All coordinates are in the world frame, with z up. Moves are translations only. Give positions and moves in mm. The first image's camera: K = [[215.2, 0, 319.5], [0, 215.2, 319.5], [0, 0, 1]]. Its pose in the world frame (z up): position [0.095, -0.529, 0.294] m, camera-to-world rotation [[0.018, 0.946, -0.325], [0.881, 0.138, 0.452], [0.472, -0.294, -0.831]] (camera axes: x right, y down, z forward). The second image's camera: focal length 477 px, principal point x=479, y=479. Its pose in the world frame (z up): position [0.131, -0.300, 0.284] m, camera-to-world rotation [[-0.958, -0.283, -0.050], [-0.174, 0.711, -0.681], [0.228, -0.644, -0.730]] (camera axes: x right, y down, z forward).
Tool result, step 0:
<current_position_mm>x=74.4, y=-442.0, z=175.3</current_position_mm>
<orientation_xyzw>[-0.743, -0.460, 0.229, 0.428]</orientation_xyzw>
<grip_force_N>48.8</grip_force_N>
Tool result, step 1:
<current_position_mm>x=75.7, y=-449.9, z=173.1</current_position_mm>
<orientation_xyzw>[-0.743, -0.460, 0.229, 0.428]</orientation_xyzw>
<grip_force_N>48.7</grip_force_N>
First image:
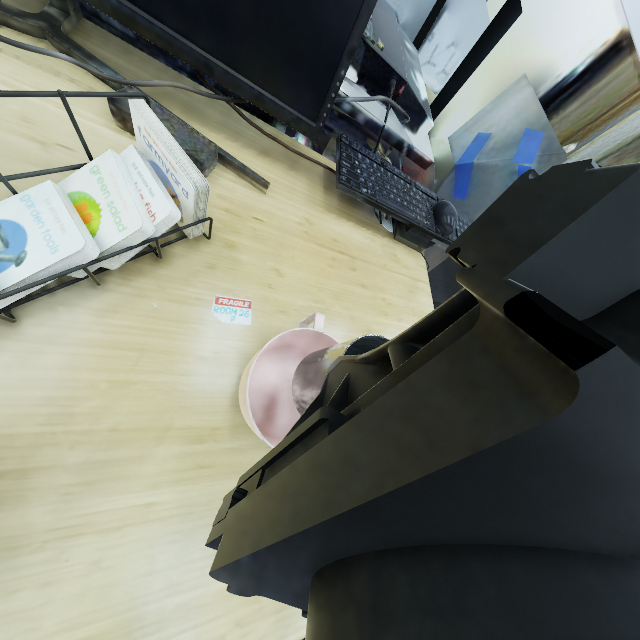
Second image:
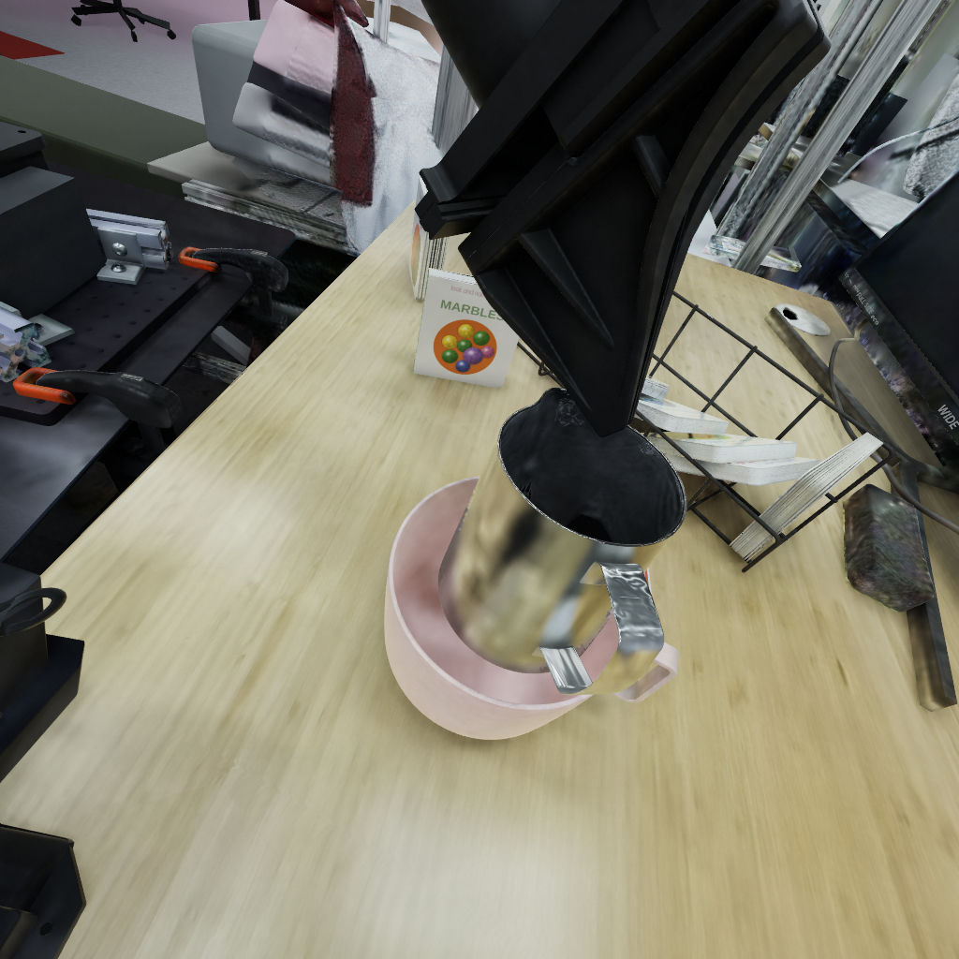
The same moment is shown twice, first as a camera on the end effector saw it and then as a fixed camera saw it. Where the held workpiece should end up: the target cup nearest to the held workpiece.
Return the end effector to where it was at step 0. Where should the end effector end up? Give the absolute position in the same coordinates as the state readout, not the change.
x=74.4, y=-442.0, z=175.3
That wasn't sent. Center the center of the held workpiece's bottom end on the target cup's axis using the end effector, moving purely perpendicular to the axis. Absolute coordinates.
x=75.7, y=-464.7, z=173.1
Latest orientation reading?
[-0.743, -0.460, 0.229, 0.428]
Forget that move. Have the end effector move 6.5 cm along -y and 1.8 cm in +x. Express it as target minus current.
x=18.0, y=-65.0, z=0.0
